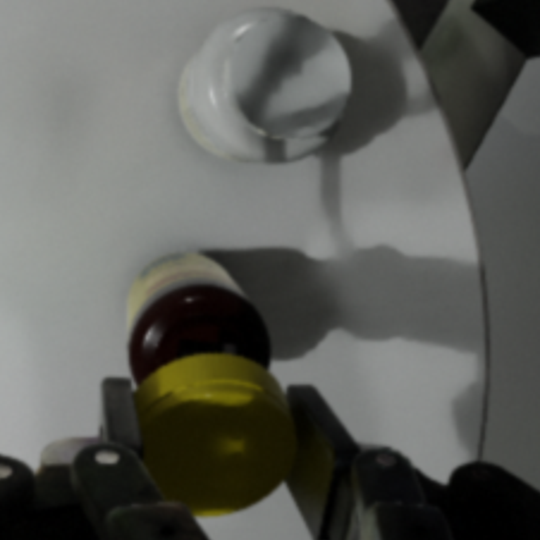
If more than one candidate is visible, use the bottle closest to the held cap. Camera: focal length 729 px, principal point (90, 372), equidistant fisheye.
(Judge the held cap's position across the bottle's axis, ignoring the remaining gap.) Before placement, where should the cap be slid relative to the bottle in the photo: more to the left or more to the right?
It should be slid more to the right.
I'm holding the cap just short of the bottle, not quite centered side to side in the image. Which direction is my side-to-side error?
Leftward.
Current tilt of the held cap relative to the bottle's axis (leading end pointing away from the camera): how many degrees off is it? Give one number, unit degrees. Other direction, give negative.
-19
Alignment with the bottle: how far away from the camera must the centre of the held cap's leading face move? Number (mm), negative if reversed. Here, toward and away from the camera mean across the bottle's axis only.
8.9
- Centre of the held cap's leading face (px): (206, 420)
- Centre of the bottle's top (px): (207, 373)
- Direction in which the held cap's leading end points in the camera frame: [-0.01, -0.60, 0.80]
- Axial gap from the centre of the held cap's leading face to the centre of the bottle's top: 60.8 mm
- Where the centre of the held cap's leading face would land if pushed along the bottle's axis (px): (186, 352)
